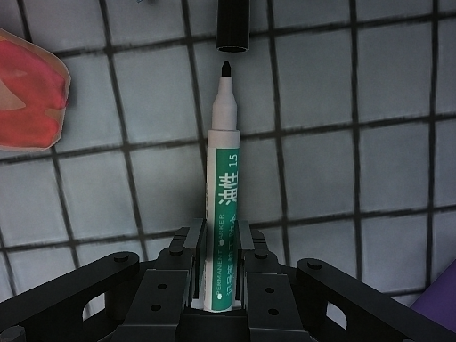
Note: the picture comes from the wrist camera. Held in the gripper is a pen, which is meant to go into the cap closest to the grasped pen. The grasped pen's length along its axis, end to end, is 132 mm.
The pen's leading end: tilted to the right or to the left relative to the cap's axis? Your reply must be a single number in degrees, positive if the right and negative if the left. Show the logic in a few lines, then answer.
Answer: Leading end at [226, 61]
50 mm back along its center line: [222, 168]
If it were straight, that would be at [223, 168]
The difference has a component of 0.9 px to the left
At about 2.04 px/mm, that's 0.9 / 2.04 = 0.4 mm
Its tail end leans asin(0.4 / 50) = 0° that way
Answer: 0
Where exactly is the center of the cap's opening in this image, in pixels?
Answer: [232, 49]
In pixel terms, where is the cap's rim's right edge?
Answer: [245, 50]
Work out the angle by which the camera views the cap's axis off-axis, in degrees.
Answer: 80
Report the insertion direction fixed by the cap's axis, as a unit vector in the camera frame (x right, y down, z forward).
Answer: [0.03, -0.98, -0.20]
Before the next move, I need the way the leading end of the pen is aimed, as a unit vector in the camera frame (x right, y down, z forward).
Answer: [0.04, -0.98, -0.18]
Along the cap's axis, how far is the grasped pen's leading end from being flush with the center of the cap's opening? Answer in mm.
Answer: 4.7 mm
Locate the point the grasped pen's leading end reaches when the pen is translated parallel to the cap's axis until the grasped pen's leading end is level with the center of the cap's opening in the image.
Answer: [226, 50]
